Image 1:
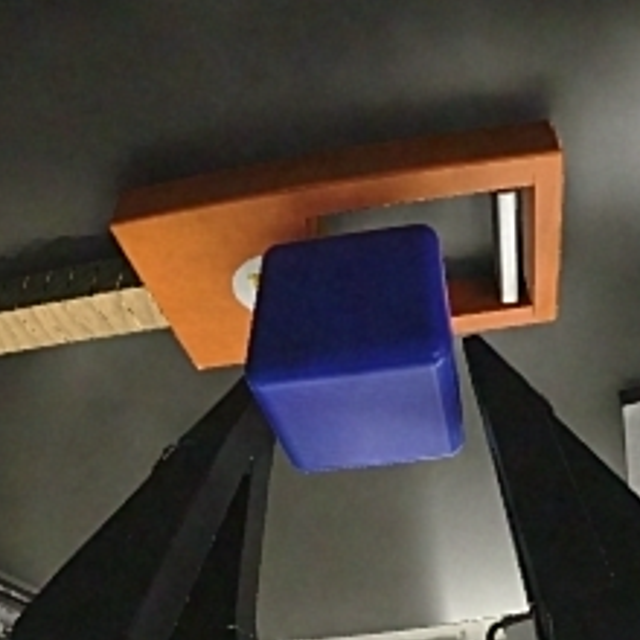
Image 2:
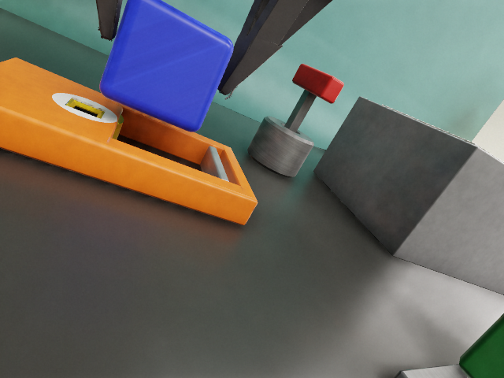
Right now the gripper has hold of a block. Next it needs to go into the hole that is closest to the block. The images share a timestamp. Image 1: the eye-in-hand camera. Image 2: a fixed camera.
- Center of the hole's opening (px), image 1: [428, 265]
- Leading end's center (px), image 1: [361, 287]
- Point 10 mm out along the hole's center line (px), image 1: [432, 294]
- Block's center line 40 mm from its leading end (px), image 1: [362, 421]
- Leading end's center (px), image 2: [149, 108]
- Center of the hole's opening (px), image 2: [178, 144]
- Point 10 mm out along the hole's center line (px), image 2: [187, 125]
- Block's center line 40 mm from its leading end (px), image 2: [184, 19]
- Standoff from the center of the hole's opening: 0.0089 m
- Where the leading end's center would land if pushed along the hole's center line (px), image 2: [142, 126]
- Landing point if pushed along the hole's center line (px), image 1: [361, 261]
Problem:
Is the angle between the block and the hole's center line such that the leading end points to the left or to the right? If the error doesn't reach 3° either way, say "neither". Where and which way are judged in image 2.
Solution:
neither
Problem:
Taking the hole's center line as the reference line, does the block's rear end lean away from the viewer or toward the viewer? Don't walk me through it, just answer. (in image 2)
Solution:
Away
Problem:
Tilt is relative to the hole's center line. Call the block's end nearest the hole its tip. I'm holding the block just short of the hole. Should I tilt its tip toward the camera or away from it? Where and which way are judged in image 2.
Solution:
Away from the camera.
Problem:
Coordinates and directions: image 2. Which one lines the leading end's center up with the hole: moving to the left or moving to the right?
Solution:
Right
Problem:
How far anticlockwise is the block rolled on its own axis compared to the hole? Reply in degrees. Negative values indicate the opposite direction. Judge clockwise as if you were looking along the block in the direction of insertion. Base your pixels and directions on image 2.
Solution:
0
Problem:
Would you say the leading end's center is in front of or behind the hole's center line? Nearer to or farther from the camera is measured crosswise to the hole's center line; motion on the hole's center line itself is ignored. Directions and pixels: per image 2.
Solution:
Behind
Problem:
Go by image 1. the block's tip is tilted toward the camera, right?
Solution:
no
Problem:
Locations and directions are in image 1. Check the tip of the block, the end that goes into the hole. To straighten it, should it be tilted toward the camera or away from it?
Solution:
Toward the camera
